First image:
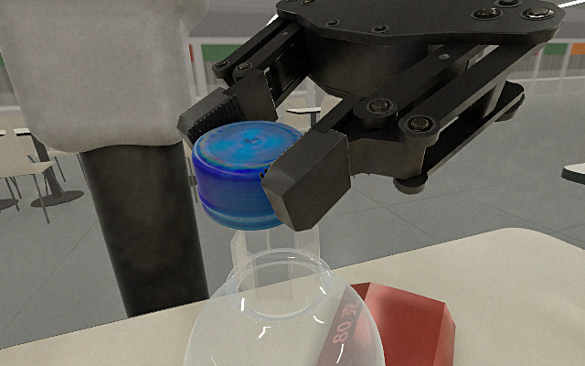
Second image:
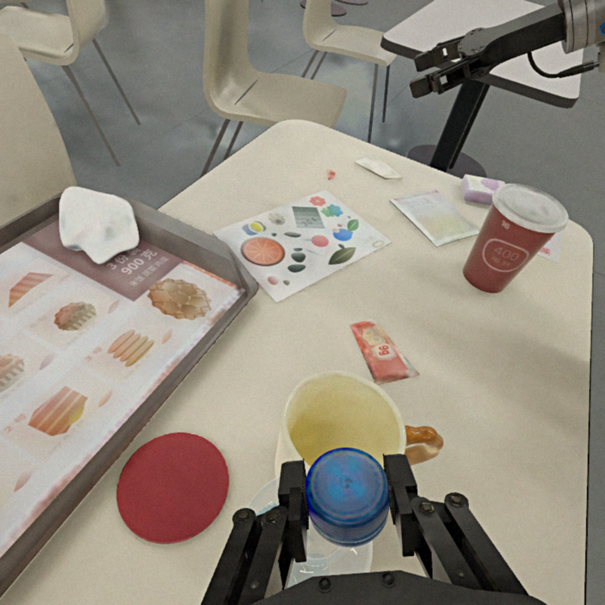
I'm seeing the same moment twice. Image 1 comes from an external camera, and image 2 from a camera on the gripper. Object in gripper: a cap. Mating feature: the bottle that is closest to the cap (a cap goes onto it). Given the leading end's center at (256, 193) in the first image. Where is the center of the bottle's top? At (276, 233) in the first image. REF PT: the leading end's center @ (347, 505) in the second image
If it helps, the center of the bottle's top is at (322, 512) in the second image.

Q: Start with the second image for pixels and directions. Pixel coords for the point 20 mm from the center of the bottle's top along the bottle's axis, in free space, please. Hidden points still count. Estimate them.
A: (332, 496)

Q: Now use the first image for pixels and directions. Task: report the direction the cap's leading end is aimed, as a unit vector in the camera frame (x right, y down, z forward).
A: [0.00, 0.81, 0.58]

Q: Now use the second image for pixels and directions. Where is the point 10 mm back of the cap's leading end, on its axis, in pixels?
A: (346, 492)

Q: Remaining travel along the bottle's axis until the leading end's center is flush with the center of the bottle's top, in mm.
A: 10.3 mm

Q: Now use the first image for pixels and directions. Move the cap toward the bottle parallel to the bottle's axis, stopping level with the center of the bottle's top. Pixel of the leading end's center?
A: (259, 224)

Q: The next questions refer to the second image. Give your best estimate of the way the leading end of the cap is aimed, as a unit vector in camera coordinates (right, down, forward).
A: [0.10, 0.78, 0.62]

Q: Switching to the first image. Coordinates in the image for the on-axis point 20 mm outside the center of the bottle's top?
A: (271, 166)

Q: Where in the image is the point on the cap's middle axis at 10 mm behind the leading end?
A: (253, 164)

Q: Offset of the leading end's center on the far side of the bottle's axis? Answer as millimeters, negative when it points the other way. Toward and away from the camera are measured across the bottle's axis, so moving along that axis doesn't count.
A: 6.4

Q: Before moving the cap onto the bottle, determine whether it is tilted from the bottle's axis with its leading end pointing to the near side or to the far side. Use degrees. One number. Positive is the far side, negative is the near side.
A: 17

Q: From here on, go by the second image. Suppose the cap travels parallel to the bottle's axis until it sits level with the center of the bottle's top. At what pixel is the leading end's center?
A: (342, 513)
